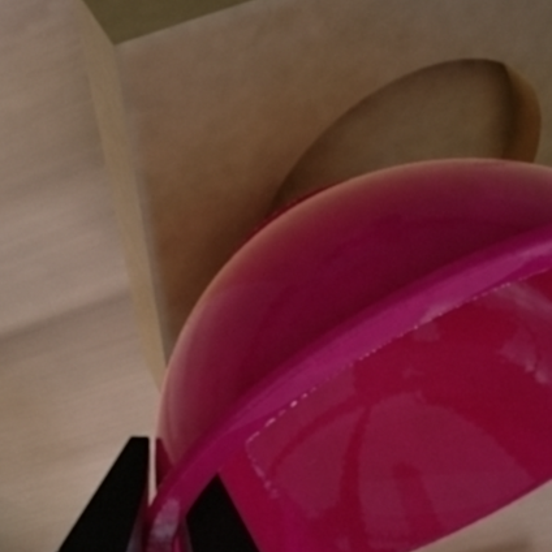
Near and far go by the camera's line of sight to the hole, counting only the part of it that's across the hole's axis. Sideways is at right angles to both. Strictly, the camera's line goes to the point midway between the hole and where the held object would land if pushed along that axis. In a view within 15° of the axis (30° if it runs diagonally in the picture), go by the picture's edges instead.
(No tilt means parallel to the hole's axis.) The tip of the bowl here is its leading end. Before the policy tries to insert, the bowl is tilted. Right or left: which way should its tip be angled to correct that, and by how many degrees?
Left, 3 degrees

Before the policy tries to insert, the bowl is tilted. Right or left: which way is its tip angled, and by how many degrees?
Right, 3 degrees

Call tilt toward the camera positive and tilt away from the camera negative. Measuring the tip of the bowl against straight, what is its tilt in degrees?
+3°

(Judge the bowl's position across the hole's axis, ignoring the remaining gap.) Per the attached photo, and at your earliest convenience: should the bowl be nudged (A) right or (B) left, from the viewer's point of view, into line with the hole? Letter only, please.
A

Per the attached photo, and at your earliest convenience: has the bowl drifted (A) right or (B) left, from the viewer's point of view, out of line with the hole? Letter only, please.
B
